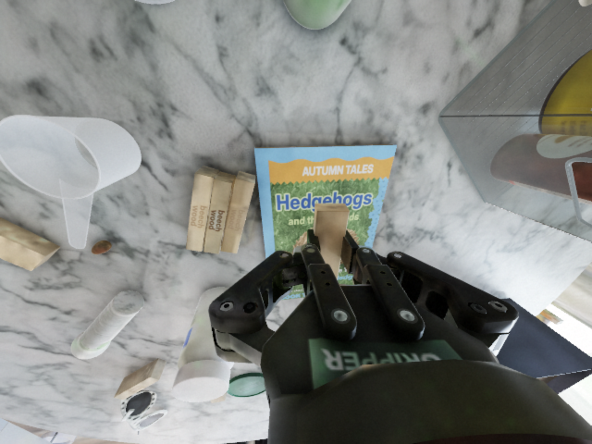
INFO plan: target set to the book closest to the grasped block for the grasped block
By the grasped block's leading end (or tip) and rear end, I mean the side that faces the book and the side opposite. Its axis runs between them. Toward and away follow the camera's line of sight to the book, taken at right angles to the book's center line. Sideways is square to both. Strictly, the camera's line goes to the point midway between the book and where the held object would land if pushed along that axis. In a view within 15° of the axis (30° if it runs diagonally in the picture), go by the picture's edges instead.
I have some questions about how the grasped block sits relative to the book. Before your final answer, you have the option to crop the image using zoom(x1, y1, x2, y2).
zoom(120, 20, 480, 380)
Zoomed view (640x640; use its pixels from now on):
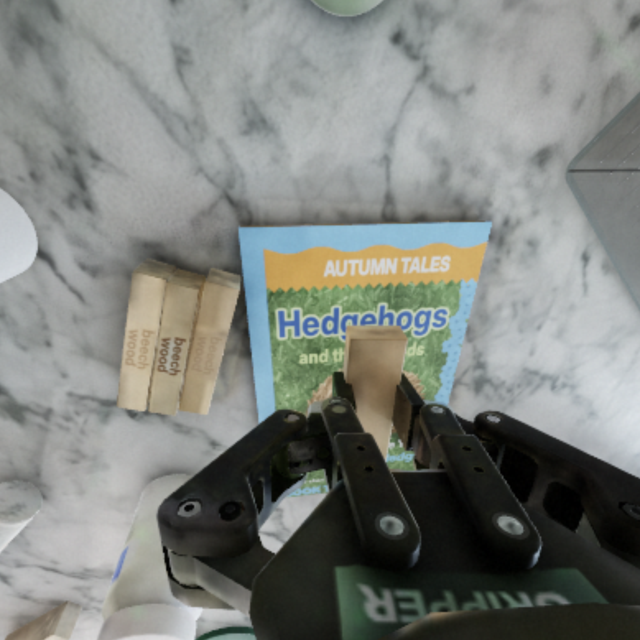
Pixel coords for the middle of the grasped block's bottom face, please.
(364, 391)
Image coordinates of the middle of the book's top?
(359, 386)
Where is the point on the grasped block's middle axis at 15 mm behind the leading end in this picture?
(369, 409)
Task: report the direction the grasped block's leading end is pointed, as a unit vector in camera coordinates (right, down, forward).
[-0.01, -0.48, 0.88]
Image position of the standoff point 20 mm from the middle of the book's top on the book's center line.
(368, 405)
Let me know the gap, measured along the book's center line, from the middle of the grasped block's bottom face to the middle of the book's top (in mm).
34.6 mm
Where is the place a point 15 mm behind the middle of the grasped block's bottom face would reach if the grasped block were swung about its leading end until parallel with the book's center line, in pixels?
(373, 409)
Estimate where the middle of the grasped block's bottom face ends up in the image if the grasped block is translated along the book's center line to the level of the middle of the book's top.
(348, 359)
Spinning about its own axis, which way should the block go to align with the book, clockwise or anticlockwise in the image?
It should go anticlockwise.
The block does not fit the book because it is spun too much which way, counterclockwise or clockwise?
clockwise
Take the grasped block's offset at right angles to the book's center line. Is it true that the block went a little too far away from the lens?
No
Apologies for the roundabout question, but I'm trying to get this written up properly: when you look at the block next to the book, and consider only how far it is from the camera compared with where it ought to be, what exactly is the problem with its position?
It's too close to the camera
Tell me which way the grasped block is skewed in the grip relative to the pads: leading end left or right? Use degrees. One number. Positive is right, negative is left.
0
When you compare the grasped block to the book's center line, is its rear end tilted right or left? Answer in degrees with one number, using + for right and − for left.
-7
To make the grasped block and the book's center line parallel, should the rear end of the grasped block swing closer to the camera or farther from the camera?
farther
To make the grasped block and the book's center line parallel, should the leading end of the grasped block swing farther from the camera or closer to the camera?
closer
